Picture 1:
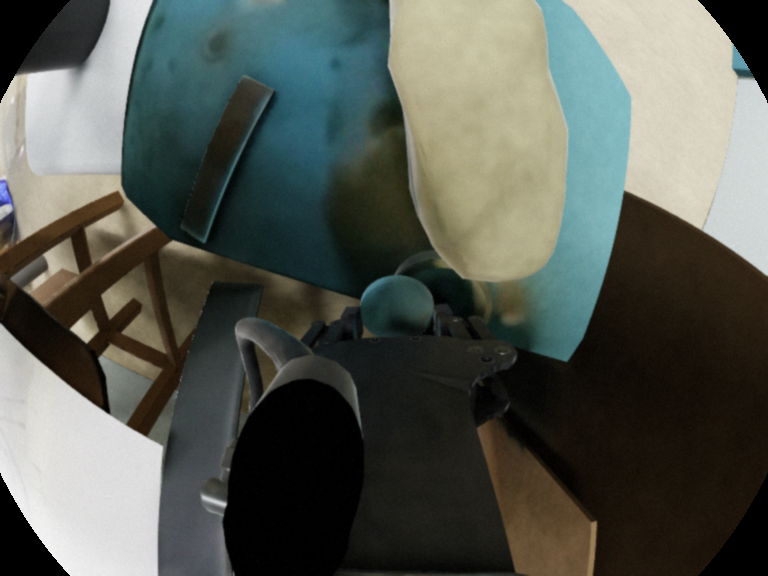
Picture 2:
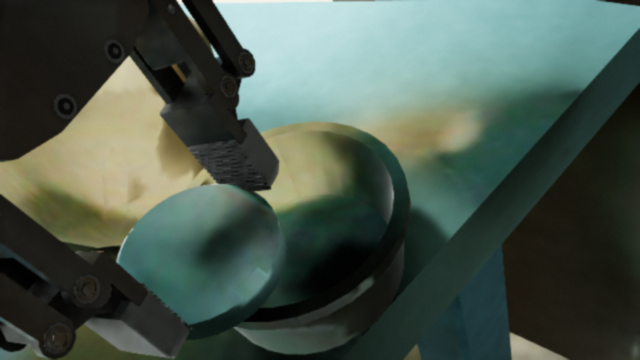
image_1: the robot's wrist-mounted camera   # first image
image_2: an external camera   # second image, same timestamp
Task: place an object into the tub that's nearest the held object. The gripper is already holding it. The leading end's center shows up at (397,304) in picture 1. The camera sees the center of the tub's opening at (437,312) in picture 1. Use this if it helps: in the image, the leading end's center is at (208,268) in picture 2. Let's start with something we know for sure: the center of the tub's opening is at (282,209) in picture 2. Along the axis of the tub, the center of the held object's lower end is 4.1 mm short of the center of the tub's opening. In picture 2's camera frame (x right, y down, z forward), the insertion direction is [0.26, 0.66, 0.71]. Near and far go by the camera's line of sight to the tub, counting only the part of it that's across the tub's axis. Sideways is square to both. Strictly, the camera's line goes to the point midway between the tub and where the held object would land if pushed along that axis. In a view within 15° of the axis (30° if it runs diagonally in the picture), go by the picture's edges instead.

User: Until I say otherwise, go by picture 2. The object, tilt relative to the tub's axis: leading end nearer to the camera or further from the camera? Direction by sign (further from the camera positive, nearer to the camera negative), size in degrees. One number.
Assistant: 1
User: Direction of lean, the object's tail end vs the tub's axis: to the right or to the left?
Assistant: right
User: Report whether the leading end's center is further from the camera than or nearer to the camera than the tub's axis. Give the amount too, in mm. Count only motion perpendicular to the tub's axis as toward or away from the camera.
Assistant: nearer, 8.6 mm
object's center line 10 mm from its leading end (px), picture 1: (397,314)
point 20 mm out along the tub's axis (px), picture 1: (440,332)
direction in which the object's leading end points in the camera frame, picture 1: [0.03, -0.56, 0.83]
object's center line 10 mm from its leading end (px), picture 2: (194,246)
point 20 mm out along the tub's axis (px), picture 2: (259,162)
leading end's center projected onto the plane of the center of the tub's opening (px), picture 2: (214,276)
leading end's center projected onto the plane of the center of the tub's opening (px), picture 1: (397,300)
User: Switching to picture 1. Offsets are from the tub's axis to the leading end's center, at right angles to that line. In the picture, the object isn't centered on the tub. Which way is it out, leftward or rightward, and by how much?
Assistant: Leftward, 24.5 mm
